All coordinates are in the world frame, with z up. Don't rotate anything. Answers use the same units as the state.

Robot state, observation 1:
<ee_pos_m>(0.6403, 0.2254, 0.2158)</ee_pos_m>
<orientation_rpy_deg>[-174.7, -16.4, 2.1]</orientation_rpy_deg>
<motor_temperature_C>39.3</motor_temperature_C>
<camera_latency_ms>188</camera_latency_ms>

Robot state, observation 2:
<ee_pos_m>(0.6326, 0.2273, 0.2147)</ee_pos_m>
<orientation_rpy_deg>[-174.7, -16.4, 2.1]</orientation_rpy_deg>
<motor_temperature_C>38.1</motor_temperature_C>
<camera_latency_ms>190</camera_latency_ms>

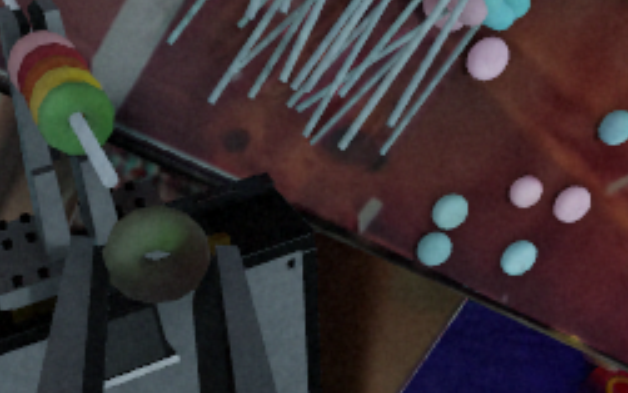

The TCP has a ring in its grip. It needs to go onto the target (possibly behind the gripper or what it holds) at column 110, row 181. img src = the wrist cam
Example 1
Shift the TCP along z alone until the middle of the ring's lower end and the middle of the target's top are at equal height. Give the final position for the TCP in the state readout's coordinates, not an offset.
(0.6326, 0.2273, 0.1924)
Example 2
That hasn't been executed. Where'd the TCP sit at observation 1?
(0.6403, 0.2254, 0.2158)
